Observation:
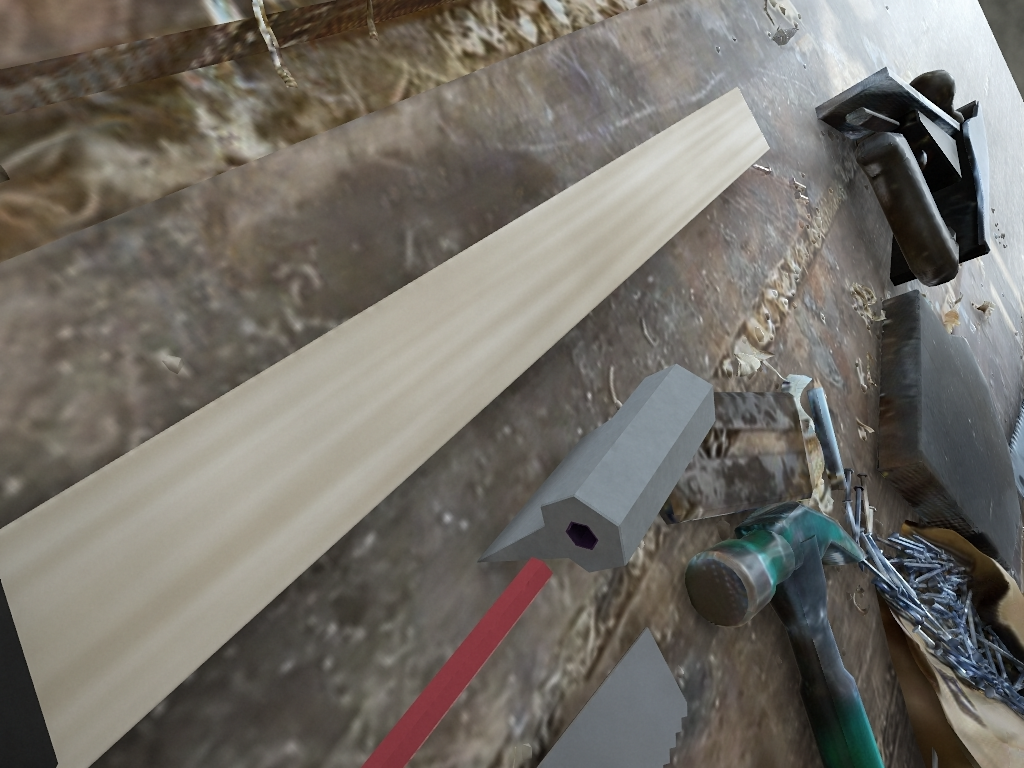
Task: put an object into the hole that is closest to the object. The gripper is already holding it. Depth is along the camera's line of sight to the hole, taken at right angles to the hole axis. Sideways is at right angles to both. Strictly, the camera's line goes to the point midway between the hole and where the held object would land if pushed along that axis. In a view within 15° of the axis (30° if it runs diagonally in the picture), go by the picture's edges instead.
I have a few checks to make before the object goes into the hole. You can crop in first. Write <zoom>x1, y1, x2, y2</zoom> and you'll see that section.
<zoom>400, 480, 630, 710</zoom>
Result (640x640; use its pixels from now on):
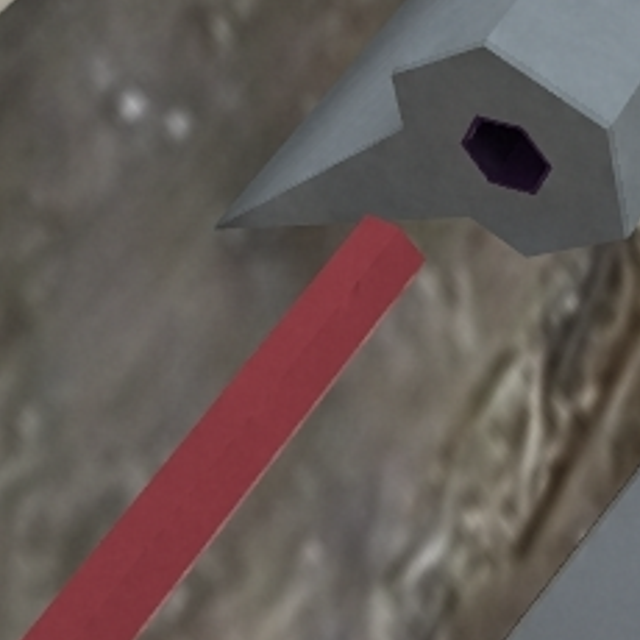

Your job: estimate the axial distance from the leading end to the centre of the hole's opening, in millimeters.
11 mm

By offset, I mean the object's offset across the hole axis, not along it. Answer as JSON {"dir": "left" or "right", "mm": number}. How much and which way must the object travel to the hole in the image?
{"dir": "right", "mm": 3}

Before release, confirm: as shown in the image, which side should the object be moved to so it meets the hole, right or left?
Right

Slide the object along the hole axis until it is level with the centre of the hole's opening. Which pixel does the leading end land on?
(467,143)

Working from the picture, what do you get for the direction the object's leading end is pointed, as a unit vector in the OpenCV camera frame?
[0.59, -0.55, 0.59]

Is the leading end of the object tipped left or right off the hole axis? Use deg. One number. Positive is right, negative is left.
+2

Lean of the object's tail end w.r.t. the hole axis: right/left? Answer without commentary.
Left

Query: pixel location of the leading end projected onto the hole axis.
(431,259)

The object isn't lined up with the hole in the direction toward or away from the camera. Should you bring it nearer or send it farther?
Nearer

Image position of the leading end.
(391,245)

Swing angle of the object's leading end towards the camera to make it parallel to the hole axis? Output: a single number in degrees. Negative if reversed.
-7
